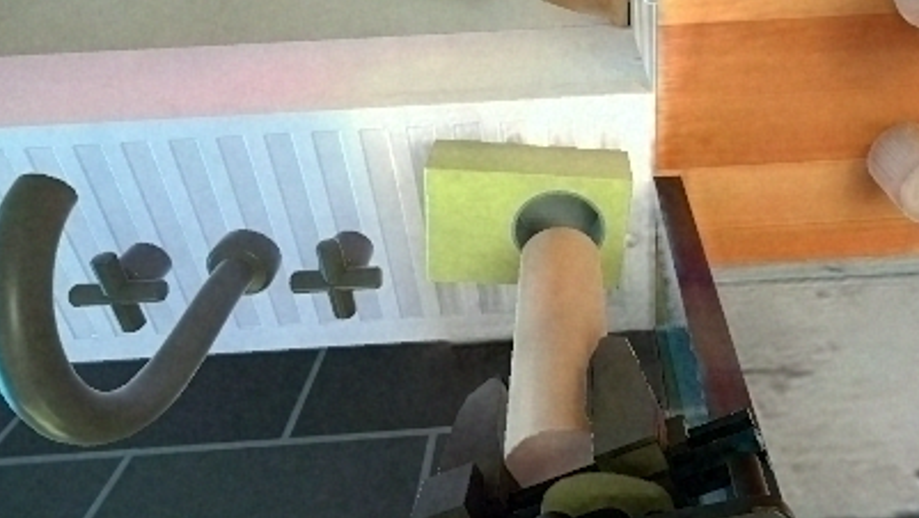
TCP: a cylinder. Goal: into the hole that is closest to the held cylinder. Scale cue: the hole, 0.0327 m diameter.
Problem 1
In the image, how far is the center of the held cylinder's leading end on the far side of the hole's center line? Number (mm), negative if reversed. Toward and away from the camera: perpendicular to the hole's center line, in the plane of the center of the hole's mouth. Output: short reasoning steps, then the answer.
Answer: Leading end at (560, 260), hole at (558, 231)
Gap along the axis ≈ 9.6 mm
Pushed straight in, it lands at (560, 245)
Its miss has a component of 14.4 px away from the camera
Scale that way ≈ 2.19 px/mm
Offset = 14.4 / 2.19 = 6.6 mm
Answer: 6.6
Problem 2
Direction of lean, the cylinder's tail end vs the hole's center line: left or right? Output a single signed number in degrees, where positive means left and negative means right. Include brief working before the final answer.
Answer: Leading end at (560, 260)
50 mm back along its center line: (561, 357)
If it were straight, that would be at (560, 359)
The difference has a component of 0.5 px right
At about 3.31 px/mm, that's 0.5 / 3.31 = 0.2 mm
Its tail end leans asin(0.2 / 50) = 0° that way
Answer: 0
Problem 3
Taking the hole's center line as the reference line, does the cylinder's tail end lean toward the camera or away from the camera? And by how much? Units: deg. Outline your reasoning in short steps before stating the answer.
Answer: If it were straight, the cylinder would be seen about 36° from end-on
It's seen about 35° from end-on
Its tail end leans 36 - 35 = 1° toward the camera, so its leading end points away from the camera
Answer: toward, 1 degree
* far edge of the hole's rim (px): (558, 266)
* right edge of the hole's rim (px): (602, 231)
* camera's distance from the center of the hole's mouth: 25.2 cm
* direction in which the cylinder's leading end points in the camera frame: [-0.05, -0.45, 0.89]
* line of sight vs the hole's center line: 34 degrees
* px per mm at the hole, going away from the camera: 2.2
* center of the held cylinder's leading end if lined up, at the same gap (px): (558, 245)
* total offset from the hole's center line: 6.6 mm
